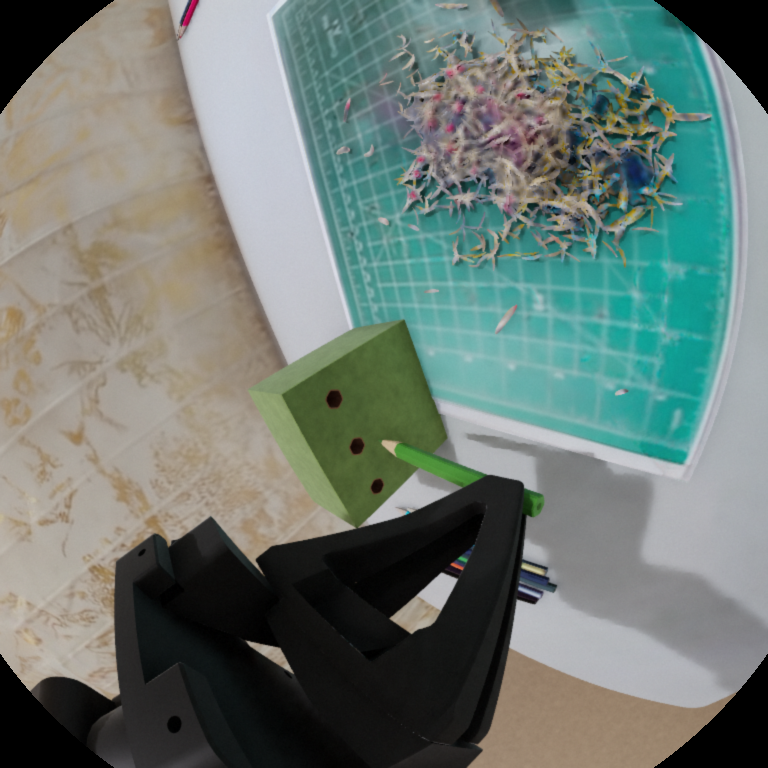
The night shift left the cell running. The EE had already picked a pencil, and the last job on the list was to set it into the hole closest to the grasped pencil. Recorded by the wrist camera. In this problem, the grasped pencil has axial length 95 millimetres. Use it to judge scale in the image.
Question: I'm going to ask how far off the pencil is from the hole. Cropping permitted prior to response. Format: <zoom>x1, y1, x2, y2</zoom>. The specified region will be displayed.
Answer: <zoom>330, 390, 440, 500</zoom>
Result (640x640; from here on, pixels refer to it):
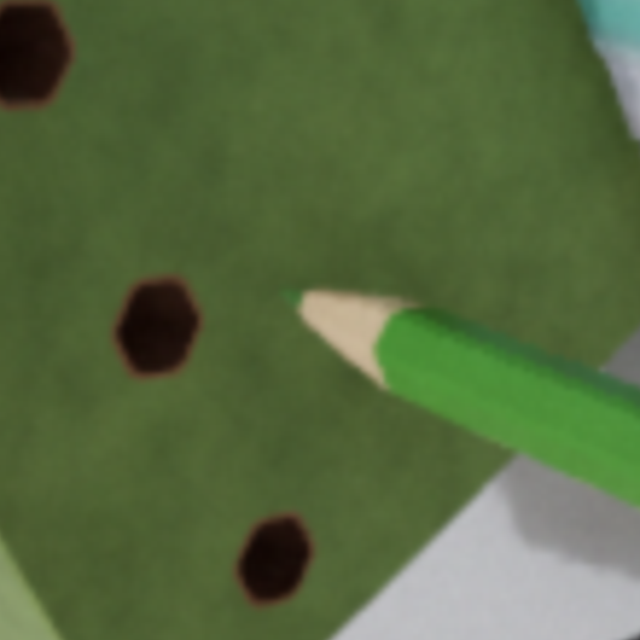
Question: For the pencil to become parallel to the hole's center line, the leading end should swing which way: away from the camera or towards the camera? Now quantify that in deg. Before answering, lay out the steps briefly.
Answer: If it were straight, the pencil would be seen about 42° from end-on
It's seen about 35° from end-on
Its rear end leans 42 - 35 = 7° towards the camera, so its leading end points away from the camera
Final answer: towards, 7°
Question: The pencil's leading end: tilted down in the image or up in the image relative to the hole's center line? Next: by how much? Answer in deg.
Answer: up, 6°
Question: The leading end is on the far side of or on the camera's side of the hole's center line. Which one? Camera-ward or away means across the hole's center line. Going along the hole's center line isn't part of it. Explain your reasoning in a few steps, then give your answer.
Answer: Leading end at (282,291), hole at (158,327)
Gap along the axis ≈ 8.1 mm
Pushed straight in, it lands at (226,277)
Its miss has a component of 53.3 px away from the camera
Scale that way ≈ 8.41 px/mm
Offset = 53.3 / 8.41 = 6.3 mm
Final answer: far side
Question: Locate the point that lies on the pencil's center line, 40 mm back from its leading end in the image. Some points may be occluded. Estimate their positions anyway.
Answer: (570,416)
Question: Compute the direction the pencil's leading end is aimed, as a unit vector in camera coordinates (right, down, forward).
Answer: [-0.54, -0.09, 0.84]
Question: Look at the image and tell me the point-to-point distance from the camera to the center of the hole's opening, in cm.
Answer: 17.3 cm
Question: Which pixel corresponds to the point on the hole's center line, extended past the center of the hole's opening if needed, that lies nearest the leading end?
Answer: (212,343)
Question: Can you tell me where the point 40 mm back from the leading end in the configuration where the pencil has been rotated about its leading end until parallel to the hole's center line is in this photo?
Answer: (626,371)
